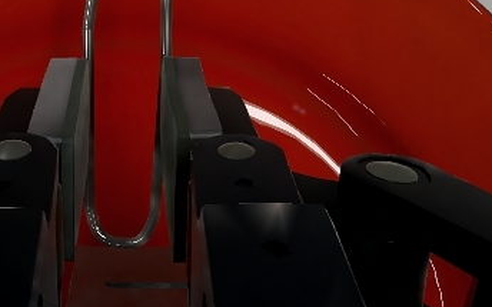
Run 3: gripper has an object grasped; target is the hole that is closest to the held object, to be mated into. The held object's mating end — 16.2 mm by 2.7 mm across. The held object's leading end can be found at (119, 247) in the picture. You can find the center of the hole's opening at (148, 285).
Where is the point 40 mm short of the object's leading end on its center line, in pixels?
(125, 53)
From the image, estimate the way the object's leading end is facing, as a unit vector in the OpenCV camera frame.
[-0.03, 0.96, 0.26]
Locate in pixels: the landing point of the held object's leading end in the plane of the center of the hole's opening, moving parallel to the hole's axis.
(119, 272)
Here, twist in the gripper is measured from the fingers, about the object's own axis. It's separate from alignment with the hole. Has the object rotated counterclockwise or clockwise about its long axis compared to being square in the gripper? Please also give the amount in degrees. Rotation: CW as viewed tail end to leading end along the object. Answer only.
Clockwise, 14.8 degrees
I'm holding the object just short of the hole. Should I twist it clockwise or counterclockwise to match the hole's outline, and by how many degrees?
Counterclockwise, 15.6 degrees.
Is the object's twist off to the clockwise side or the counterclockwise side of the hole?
clockwise
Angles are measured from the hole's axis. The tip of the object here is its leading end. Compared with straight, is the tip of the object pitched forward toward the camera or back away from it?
The tip is pitched back away from the camera.
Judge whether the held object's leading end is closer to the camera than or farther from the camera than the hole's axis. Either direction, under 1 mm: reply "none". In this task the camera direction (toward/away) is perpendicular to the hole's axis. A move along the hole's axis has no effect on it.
Farther
